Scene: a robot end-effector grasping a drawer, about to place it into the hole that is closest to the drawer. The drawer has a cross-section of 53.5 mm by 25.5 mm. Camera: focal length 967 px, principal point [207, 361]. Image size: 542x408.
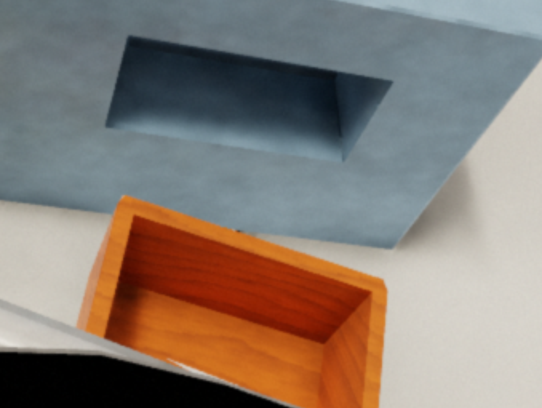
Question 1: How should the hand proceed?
Swing the drawer's tail end 10 deg right and 4 deg away from the camera, pivoting on its leading end. Roll it 3 deg counterclockwise, as seen from its tail end. Shift the drawer 3.8 mm right and 4.8 mm towards the camera. Then guide it straight in.
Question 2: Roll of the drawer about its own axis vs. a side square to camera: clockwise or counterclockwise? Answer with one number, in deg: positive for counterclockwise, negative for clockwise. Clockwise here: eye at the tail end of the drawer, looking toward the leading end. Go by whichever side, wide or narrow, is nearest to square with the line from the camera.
-14
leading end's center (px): [236, 269]
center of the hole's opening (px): [245, 104]
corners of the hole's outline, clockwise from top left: [128, 35], [394, 81], [343, 162], [104, 127]
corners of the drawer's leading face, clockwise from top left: [122, 191], [386, 278], [333, 335], [94, 261]
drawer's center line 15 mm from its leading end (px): [225, 334]
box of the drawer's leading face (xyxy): [94, 191, 386, 335]
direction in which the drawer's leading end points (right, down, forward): [0.15, -0.86, 0.48]
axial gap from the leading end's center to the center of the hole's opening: 37.3 mm
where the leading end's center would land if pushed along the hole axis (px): [228, 121]
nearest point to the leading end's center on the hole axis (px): [255, 255]
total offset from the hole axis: 6.1 mm
